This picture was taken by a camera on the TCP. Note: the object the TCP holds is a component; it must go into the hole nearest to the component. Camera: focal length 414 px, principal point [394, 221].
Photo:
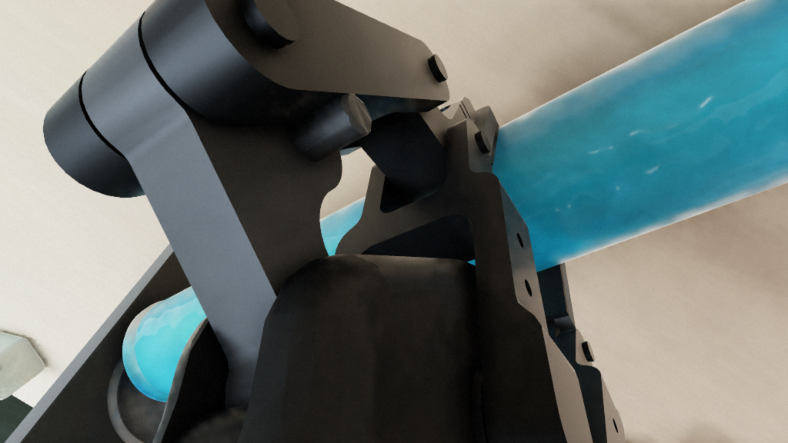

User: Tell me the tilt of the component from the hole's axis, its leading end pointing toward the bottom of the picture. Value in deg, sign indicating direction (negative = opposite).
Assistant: 1
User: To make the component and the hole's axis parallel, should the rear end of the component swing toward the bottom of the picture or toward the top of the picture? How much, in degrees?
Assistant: 1 degree down
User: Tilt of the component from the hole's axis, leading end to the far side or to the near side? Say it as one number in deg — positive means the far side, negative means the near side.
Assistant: -7
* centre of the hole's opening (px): [175, 387]
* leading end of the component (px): [172, 350]
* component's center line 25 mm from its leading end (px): [207, 335]
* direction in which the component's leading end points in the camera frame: [-0.83, 0.40, 0.39]
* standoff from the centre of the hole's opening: 4.4 mm
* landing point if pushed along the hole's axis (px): [167, 352]
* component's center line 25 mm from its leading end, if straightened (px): [201, 337]
